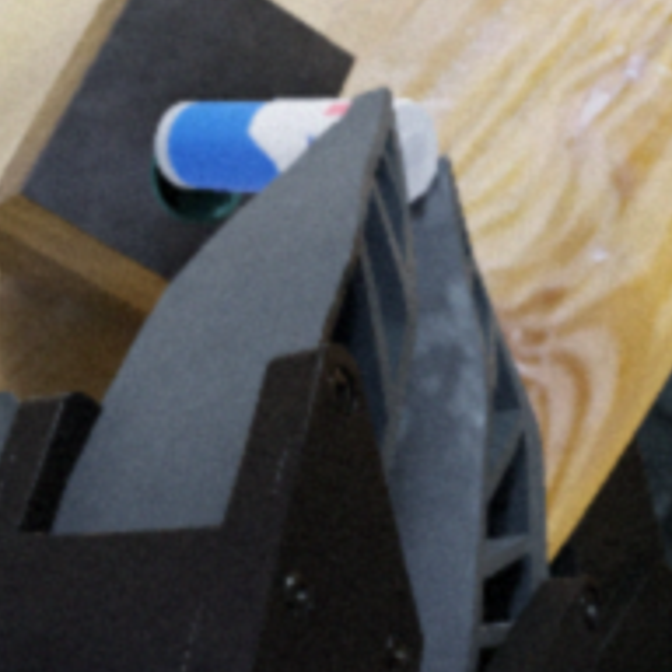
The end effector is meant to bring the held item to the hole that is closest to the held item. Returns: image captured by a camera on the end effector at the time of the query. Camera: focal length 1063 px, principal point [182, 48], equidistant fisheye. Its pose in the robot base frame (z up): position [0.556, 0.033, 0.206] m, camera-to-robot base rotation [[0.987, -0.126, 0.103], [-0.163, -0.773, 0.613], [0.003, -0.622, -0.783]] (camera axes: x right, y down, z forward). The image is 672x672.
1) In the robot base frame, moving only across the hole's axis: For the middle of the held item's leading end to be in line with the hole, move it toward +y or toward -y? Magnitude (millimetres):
3.9 mm -y

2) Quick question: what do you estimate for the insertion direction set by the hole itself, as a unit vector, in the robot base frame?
[-0.30, 0.41, -0.86]

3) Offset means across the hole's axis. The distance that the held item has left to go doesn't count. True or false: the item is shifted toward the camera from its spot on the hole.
True

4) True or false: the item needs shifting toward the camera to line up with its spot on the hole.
False

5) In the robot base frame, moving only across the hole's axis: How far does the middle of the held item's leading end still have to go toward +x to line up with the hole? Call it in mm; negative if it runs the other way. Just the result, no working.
3.9

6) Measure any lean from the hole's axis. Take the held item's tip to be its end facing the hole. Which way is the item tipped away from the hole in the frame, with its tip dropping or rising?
rising

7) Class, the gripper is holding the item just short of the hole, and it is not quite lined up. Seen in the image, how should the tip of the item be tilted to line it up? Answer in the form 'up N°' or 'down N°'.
down 16°

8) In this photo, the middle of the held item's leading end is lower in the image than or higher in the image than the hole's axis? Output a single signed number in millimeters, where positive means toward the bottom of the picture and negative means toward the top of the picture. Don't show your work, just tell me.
-5.8

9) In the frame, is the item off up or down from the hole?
up

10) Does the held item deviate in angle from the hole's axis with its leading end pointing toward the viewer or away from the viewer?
Toward

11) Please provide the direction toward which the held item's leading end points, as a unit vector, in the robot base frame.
[-0.54, 0.54, -0.64]
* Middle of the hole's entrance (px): [197, 175]
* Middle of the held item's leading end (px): [185, 144]
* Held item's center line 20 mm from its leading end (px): [265, 147]
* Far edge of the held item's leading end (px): [215, 129]
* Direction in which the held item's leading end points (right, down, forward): [-0.62, 0.05, 0.78]
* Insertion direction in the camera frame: [-0.36, 0.25, 0.90]
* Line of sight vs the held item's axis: 39 deg
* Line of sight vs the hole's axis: 24 deg
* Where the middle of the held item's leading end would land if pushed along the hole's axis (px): [172, 150]
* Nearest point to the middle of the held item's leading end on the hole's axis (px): [211, 170]
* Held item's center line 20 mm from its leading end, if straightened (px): [233, 122]
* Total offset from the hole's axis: 6.3 mm
